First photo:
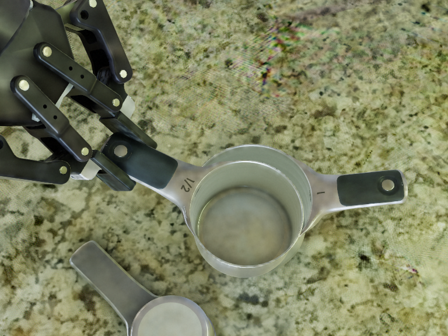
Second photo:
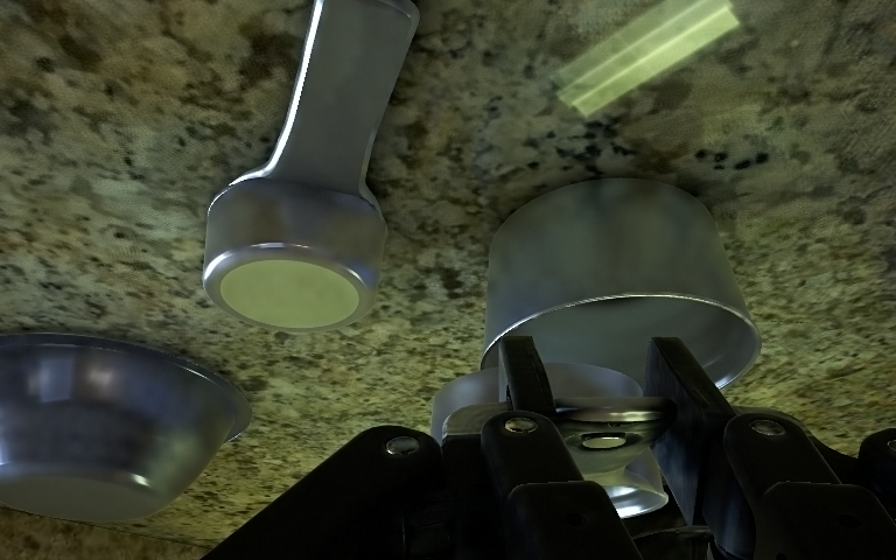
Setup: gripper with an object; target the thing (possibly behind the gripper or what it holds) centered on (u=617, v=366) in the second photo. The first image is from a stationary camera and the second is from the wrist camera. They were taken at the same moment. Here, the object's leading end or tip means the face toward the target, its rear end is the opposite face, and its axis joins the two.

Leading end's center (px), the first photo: (243,231)
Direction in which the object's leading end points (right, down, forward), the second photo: [-0.01, -0.90, 0.44]
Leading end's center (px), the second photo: (536,395)
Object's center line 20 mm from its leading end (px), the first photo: (245,220)
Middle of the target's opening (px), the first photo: (250,199)
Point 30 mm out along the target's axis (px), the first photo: (248,180)
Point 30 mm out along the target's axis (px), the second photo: (630,458)
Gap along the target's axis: 6.4 mm
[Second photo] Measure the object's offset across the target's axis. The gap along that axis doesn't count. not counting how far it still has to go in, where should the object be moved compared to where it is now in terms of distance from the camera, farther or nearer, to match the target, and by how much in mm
nearer, 2.4 mm
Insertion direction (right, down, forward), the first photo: [0.07, 0.45, 0.89]
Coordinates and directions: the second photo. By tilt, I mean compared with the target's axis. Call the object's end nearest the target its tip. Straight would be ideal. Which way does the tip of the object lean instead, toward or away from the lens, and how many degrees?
Toward the lens, 7°
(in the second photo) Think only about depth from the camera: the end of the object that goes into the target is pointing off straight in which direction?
Toward the camera
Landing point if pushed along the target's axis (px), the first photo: (243,234)
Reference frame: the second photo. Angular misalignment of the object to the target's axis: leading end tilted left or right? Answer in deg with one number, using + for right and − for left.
1
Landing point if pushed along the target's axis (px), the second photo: (534,377)
